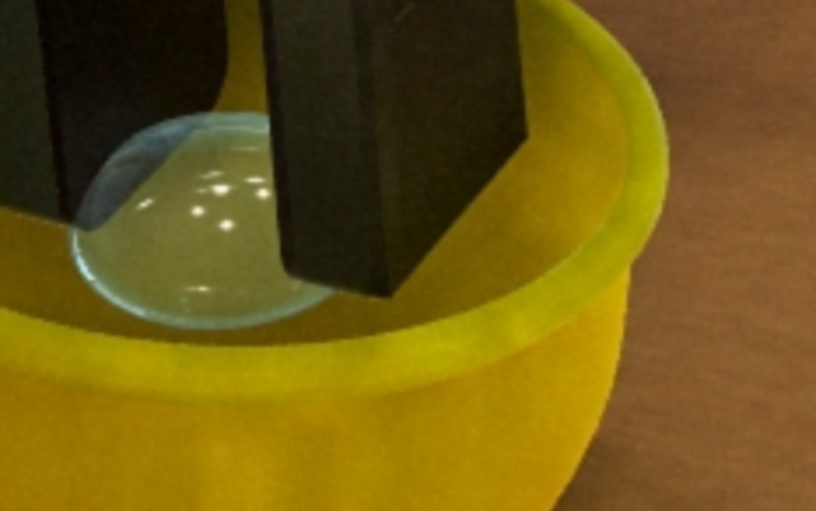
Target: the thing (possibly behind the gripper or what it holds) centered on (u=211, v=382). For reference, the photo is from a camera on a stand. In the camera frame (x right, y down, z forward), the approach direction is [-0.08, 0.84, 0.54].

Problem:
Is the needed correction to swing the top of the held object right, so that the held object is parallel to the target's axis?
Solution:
Yes

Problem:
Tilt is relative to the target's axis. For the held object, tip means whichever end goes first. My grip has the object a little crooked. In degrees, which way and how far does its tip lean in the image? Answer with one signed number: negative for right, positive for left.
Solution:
-7°

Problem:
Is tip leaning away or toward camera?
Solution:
away

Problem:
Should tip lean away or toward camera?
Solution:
toward
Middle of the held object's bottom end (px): (225,255)
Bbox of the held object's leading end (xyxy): [76, 167, 375, 346]
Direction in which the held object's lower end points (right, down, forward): [0.05, 0.79, 0.61]
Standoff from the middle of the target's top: 9.7 mm
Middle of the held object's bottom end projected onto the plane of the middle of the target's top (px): (219,377)
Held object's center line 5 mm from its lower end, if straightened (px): (229,191)
